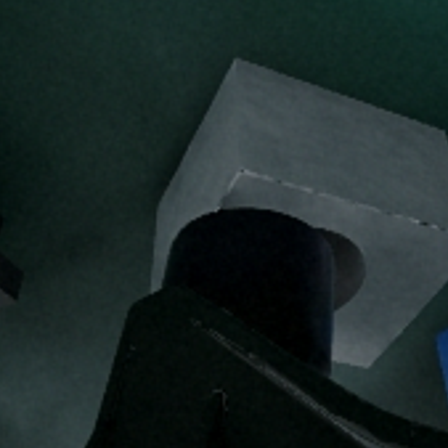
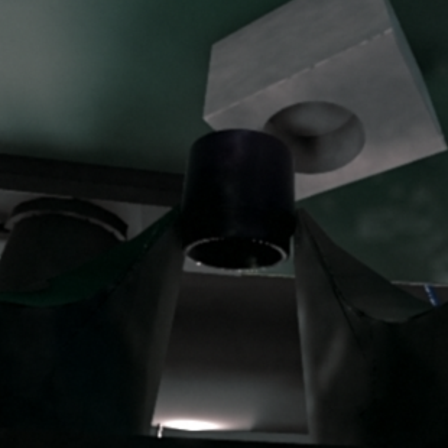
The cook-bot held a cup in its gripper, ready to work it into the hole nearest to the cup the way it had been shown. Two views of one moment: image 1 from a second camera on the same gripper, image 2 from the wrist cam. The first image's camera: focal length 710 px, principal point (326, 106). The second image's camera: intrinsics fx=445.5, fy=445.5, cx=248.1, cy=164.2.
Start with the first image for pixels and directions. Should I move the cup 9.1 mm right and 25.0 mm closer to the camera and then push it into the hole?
Not yet. That move goes the wrong way. Tilt the cup's rear end 9° right and 5° closer to the camera, pivoting on its leading end. Move the cup 9.1 mm right and 25.0 mm farther from the camera. Then guide it straight in.
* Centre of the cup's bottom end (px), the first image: (252, 257)
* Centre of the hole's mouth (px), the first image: (292, 279)
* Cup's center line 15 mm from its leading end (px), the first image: (244, 317)
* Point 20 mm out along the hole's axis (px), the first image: (298, 346)
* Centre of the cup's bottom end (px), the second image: (241, 157)
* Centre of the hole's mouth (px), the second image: (312, 141)
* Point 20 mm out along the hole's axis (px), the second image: (316, 183)
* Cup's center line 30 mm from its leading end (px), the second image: (238, 238)
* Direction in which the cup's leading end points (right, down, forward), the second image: [0.03, -0.87, 0.50]
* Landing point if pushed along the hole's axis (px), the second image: (242, 132)
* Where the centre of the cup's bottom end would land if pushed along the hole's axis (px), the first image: (250, 217)

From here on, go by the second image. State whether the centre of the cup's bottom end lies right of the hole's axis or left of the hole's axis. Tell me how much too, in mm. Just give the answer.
Left, 25.9 mm

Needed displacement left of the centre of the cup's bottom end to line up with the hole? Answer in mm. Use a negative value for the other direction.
-25.9
